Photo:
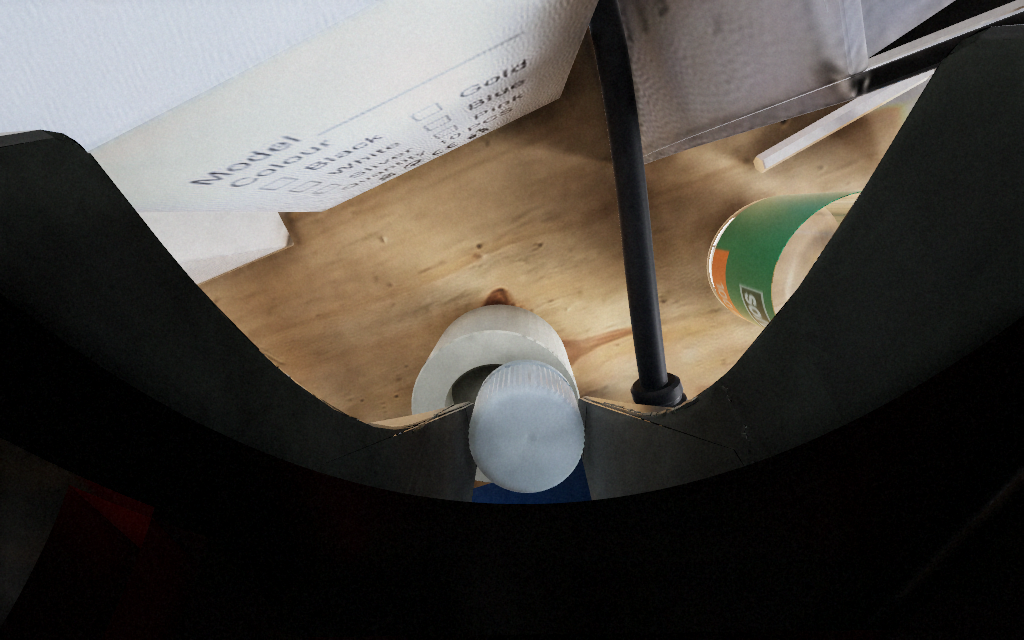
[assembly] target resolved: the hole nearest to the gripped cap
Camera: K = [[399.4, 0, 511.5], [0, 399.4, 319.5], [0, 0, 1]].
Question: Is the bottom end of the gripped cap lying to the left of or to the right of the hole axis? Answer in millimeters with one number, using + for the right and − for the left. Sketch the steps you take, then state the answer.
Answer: Leading end at (525,407), hole at (495,411)
Gap along the axis ≈ 2.4 mm
Pushed straight in, it lands at (525,403)
Its miss has a component of 29.6 px to the right
Scale that way ≈ 3.05 px/mm
Offset = 29.6 / 3.05 = 9.7 mm
So: 9.7
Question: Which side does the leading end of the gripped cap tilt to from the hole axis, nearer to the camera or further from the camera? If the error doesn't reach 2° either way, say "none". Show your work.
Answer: If it were straight, the gripped cap would be seen about 28° from end-on
It's seen about 23° from end-on
Its back end leans 28 - 23 = 5° nearer to the camera, so its leading end points further from the camera
So: further
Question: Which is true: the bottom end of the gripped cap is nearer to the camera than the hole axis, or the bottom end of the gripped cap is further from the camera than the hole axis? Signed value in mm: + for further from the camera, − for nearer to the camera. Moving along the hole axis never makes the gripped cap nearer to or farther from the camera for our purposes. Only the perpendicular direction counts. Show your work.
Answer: Leading end at (525,407), hole at (495,411)
Gap along the axis ≈ 2.4 mm
Pushed straight in, it lands at (525,403)
Its miss has a component of 9.6 px nearer to the camera
Scale that way ≈ 2.76 px/mm
Offset = 9.6 / 2.76 = 3.5 mm
So: -3.5
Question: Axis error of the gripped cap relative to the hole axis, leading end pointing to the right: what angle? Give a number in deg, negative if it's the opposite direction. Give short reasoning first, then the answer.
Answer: Leading end at (525,407)
20 mm back along its center line: (526,436)
If it were straight, that would be at (526,442)
The difference has a component of 1.0 px to the left
At about 3.68 px/mm, that's 1.0 / 3.68 = 0.3 mm
Its back end leans asin(0.3 / 20) = 1° that way, so its leading end points to the right
So: 1
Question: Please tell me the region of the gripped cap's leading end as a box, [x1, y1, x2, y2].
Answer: [476, 359, 575, 452]
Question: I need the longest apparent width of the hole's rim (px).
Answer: 103 px
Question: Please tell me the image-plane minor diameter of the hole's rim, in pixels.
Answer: 92 px
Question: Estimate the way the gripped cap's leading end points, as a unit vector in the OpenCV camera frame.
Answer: [0.03, -0.18, 0.98]
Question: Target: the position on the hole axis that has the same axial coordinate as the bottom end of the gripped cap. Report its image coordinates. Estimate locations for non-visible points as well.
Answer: (495,415)
